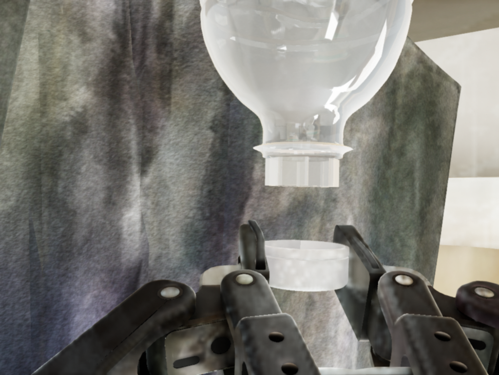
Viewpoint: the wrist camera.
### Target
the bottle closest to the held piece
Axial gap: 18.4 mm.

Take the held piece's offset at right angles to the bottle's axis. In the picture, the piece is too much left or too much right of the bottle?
Too much right

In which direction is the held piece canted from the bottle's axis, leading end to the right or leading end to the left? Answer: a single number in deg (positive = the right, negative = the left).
0
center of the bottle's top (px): [302, 186]
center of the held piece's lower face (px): [303, 244]
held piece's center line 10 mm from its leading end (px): [302, 276]
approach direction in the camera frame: [0.02, -1.00, 0.02]
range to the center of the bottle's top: 15.7 cm
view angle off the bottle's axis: 89°
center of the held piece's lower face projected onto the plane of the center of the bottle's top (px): [304, 186]
